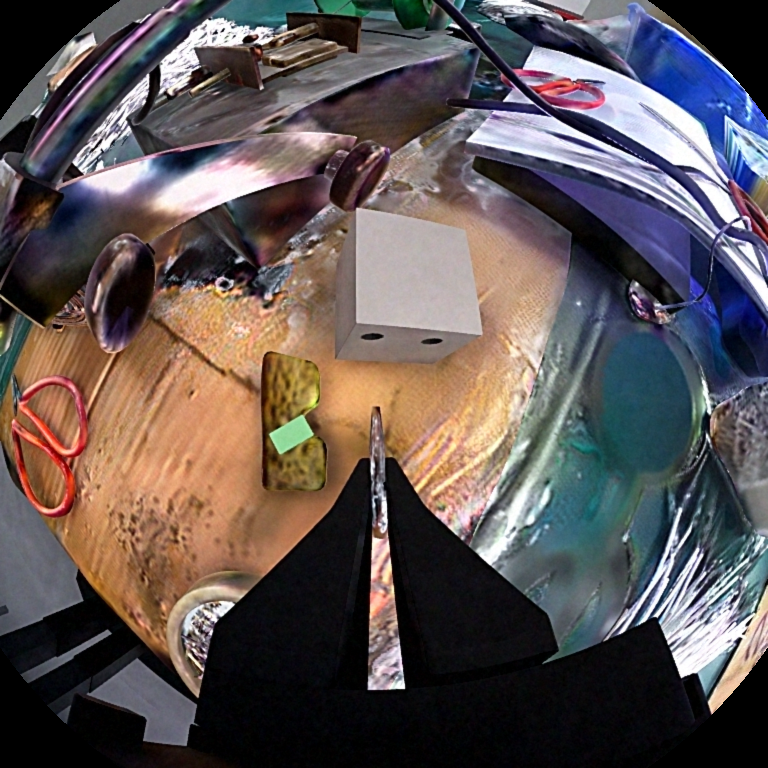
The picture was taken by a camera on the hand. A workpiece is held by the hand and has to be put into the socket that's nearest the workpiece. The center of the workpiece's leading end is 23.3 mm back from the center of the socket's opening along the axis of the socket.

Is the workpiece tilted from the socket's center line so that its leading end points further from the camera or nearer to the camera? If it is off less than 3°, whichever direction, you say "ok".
Nearer
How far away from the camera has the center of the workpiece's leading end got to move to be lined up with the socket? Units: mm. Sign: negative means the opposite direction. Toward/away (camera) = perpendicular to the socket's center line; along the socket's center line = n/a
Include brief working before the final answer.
Leading end at [375, 406], socket at [372, 336]
Gap along the axis ≈ 23.3 mm
Pushed straight in, it lands at [373, 339]
Its miss has a component of 2.8 px further from the camera
Scale that way ≈ 0.98 px/mm
Offset = 2.8 / 0.98 = 2.9 mm
So: -2.9
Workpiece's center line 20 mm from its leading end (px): [377, 464]
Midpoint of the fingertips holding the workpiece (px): [377, 470]
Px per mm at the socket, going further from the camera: 1.0
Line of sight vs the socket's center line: 70°
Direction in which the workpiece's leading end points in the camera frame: [-0.03, -1.00, -0.04]
